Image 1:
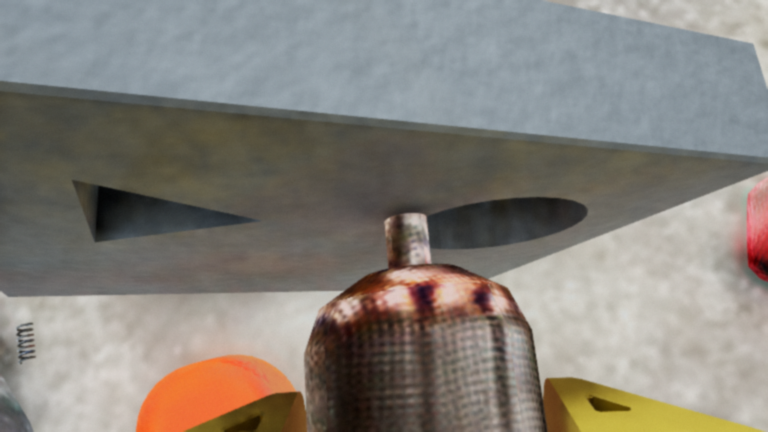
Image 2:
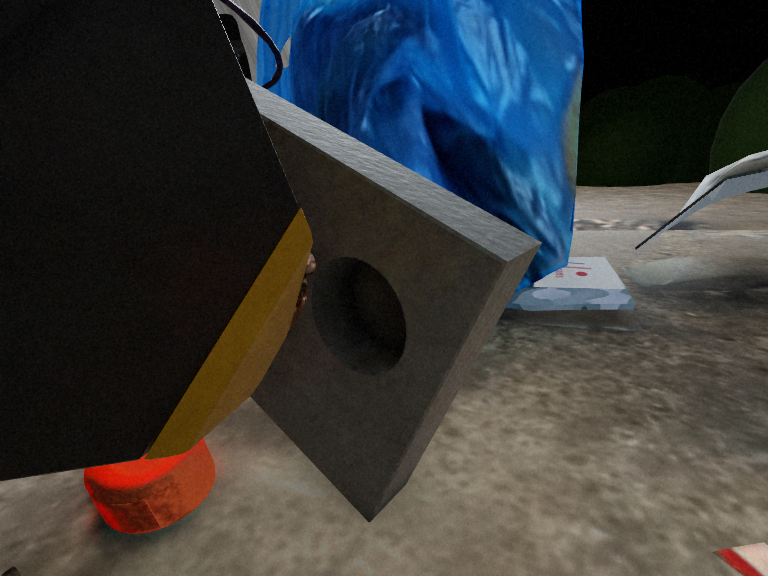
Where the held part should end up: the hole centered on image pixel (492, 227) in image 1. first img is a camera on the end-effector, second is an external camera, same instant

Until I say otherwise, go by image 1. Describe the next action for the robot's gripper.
Move the held part 14.8 mm to the right and 15.0 mm further from the camera. Then guide it straight in.
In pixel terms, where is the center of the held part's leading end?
(405, 219)
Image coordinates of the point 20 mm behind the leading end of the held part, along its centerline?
(416, 343)
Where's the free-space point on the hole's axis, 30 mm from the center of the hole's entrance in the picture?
(516, 395)
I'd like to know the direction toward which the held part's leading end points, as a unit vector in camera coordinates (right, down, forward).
[-0.07, -0.96, 0.29]
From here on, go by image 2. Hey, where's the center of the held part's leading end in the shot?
(307, 262)
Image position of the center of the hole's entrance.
(354, 317)
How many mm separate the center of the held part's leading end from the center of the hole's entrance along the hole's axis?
0.8 mm
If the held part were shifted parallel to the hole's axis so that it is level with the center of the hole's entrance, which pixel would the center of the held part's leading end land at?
(309, 261)
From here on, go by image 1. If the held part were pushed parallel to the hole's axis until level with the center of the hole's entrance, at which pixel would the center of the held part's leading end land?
(405, 214)
